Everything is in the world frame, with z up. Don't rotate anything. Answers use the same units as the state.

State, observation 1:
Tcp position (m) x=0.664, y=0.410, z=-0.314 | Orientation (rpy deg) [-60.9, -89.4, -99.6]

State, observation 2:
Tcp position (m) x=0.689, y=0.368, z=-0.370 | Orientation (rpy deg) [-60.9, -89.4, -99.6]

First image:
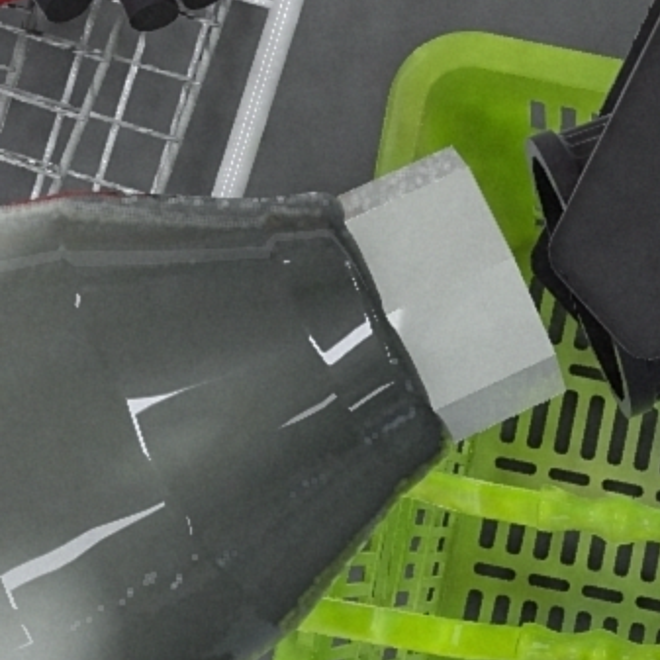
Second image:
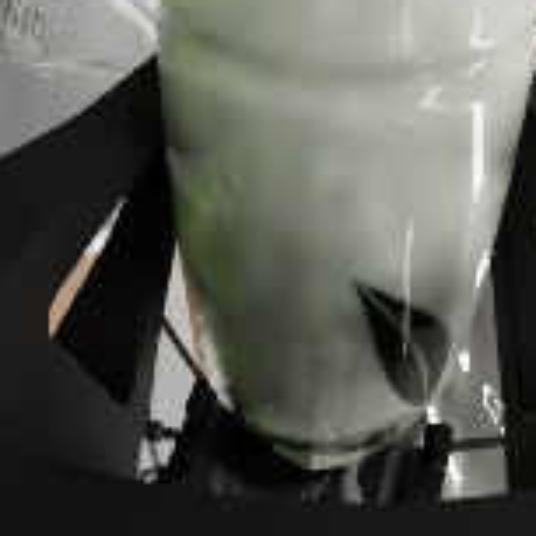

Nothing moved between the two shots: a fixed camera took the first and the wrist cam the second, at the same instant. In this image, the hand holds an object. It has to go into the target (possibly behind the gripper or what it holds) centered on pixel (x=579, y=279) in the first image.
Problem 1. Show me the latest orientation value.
[-60.9, -89.4, -99.6]

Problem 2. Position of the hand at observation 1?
x=0.664, y=0.410, z=-0.314

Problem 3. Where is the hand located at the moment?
x=0.689, y=0.368, z=-0.370
